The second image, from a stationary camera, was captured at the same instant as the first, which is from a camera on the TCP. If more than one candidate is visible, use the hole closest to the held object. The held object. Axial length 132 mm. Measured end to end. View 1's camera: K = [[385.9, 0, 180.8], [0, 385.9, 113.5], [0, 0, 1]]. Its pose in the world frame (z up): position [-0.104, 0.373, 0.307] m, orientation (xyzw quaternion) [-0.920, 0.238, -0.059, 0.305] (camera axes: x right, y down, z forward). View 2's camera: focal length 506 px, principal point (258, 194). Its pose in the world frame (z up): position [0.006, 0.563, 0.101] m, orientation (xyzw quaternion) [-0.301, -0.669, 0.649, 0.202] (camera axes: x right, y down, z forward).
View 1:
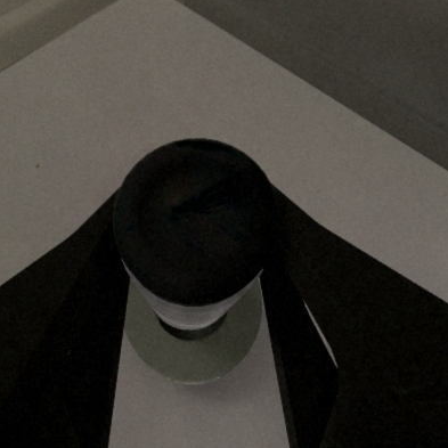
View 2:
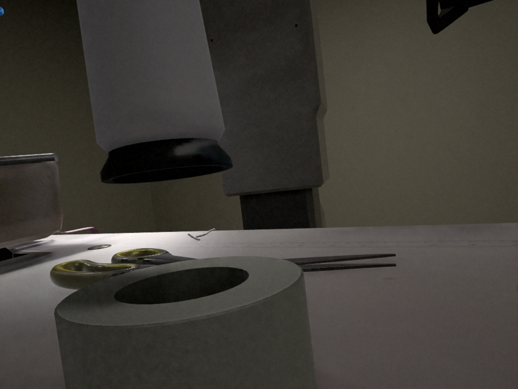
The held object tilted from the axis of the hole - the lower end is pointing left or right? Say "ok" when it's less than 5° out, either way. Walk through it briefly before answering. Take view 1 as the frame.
Lower end at (189, 282)
50 mm back along its center line: (185, 268)
If it were straight, that would be at (187, 253)
The difference has a component of 1.7 px left
At about 2.51 px/mm, that's 1.7 / 2.51 = 0.7 mm
Its rear end leans asin(0.7 / 50) = 1° that way, so its lower end points right
Answer: ok
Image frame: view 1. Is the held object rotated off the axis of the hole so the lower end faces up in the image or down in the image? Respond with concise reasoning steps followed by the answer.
Lower end at (189, 282)
50 mm back along its center line: (185, 268)
If it were straight, that would be at (187, 253)
The difference has a component of 14.7 px down in the image
At about 2.59 px/mm, that's 14.7 / 2.59 = 5.7 mm
Its rear end leans asin(5.7 / 50) = 7° that way, so its lower end points up in the image
Answer: up
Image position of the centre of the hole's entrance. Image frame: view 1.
(191, 297)
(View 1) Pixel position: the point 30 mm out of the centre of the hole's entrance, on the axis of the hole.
(190, 285)
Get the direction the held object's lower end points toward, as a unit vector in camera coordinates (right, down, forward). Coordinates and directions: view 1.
[0.05, 0.49, 0.87]
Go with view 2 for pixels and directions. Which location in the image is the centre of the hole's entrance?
(182, 283)
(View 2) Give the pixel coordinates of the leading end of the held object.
(168, 174)
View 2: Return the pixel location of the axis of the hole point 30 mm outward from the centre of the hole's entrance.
(171, 196)
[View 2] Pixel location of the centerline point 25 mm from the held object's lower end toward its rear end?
(159, 101)
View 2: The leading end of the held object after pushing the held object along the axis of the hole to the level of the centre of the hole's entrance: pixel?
(183, 283)
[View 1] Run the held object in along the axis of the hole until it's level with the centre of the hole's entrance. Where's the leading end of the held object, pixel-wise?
(190, 297)
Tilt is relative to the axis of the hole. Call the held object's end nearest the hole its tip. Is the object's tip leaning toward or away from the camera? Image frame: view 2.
It's leaning toward the camera.
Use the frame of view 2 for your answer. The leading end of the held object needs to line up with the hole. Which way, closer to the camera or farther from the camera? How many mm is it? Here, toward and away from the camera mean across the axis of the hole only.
0.4 mm closer
